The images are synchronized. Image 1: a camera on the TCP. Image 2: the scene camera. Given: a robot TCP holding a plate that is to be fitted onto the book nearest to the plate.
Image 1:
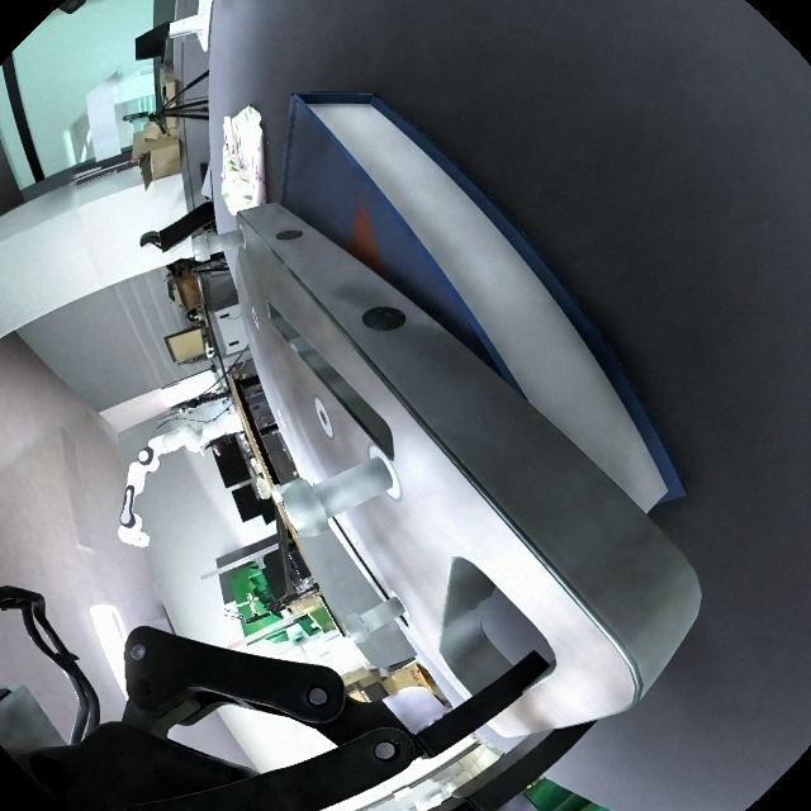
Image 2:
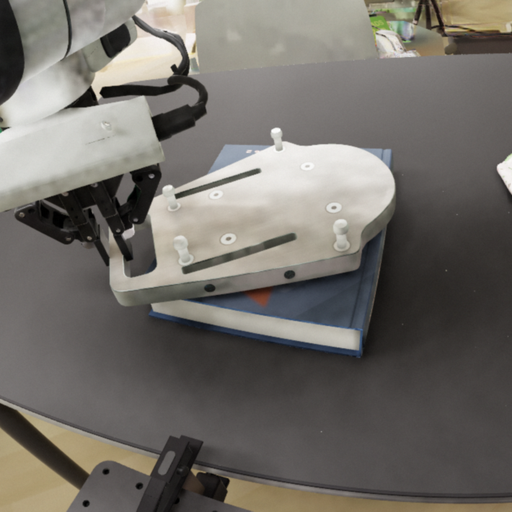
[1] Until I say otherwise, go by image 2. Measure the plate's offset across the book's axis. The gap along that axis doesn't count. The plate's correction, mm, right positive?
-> 14.1 mm

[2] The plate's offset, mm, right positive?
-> -14.1 mm

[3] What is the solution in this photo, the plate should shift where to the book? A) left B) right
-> B

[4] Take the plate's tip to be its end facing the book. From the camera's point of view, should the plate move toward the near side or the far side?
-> Toward the far side.
